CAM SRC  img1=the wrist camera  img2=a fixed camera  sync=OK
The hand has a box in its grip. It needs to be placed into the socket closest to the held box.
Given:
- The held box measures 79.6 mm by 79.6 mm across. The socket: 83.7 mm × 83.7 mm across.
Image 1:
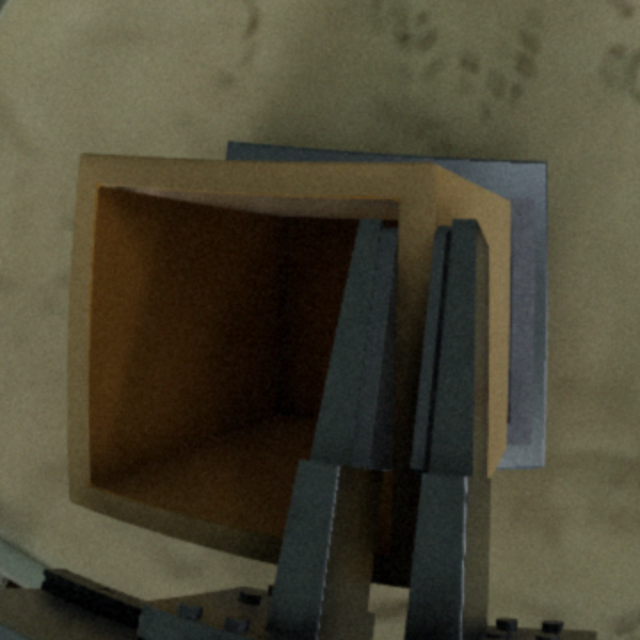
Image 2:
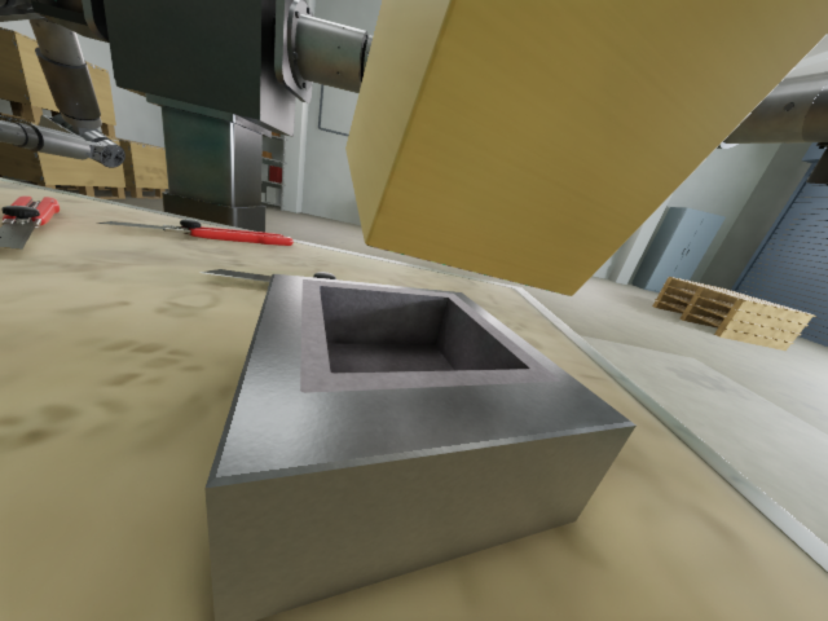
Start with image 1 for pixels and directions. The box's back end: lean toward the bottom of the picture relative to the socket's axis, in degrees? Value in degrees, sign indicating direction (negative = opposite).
+5

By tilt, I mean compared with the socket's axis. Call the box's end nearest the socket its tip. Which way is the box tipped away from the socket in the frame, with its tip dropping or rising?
rising
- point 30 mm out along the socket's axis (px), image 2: (423, 263)

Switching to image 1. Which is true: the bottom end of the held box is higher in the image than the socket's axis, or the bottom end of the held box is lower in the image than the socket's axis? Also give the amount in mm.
lower, 1 mm

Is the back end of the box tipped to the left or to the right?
left

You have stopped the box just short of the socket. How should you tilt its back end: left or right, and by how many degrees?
Right, 20°
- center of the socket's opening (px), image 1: (405, 319)
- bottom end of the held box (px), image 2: (448, 216)

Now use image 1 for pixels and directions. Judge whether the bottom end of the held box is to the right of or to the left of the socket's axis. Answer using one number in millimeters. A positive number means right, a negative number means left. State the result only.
-11

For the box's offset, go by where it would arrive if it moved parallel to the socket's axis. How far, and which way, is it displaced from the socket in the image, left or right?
11 mm left
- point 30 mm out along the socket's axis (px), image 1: (412, 319)
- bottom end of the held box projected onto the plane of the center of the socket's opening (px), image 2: (420, 331)
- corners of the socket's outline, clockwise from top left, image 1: (305, 208), (513, 219), (509, 423), (292, 417)
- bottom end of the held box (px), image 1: (383, 323)
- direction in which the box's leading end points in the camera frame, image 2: [-0.40, 0.71, 0.58]
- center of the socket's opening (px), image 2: (410, 321)

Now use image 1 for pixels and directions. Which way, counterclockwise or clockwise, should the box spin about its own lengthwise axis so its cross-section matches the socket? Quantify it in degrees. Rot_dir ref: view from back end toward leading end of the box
0 deg
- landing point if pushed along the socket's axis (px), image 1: (377, 321)
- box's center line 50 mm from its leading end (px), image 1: (323, 340)
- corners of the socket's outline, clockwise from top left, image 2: (319, 285), (448, 297), (531, 369), (330, 373)
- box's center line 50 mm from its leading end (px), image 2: (525, 68)
